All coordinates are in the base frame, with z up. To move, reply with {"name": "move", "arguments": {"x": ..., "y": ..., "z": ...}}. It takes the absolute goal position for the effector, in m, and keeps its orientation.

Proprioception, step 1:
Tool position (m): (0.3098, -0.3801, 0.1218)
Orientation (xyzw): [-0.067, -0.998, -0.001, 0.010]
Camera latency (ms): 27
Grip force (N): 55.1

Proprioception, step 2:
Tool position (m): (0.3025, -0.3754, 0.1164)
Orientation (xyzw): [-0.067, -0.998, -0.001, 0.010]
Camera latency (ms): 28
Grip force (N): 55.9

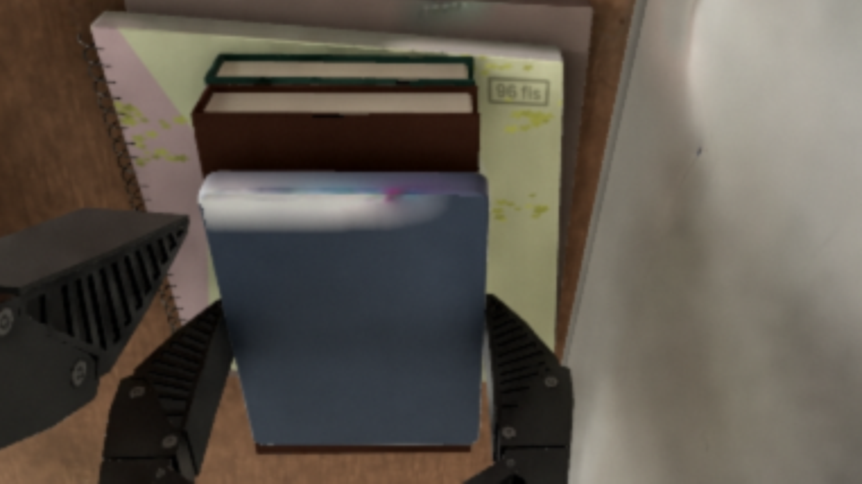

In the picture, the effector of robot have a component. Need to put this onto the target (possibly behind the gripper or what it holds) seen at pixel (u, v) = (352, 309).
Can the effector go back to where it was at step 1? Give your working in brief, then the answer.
Now at (0.3025, -0.3754, 0.1164)
Move by (0.0073, -0.0047, 0.0054)
x: 0.3025 + 0.0073 = 0.3098
y: -0.3754 - 0.0047 = -0.3801
z: 0.1164 + 0.0054 = 0.1218
Answer: {"name": "move", "arguments": {"x": 0.3098, "y": -0.3801, "z": 0.1218}}
